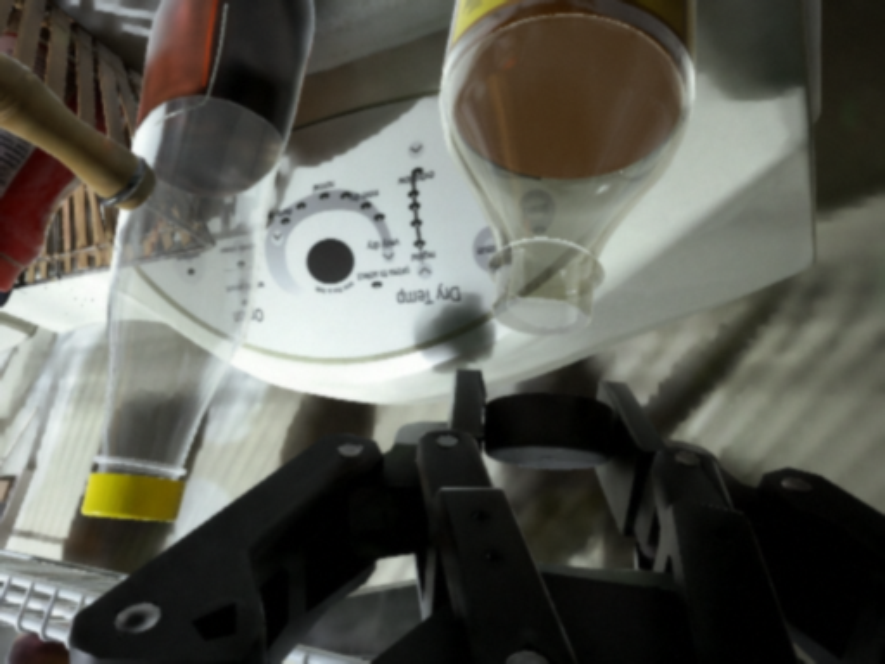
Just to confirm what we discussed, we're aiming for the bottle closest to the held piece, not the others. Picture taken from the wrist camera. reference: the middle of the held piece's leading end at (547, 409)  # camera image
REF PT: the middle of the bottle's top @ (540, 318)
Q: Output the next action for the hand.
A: Swing the held piece's rear end 4 degrees to the left, pivoting on its leading end. Move the held piece 3.8 mm to the left and 4.6 mm nearer to the camera. Then push it straight on.

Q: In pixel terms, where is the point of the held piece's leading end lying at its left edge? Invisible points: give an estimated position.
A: (484, 407)

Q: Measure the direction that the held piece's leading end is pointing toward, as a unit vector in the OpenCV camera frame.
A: [0.08, -0.93, 0.36]

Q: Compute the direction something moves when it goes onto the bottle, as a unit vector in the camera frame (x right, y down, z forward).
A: [0.15, -0.92, 0.36]

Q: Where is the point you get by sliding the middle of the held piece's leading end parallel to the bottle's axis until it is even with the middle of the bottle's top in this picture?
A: (555, 326)

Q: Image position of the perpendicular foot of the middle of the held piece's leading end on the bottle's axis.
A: (531, 402)
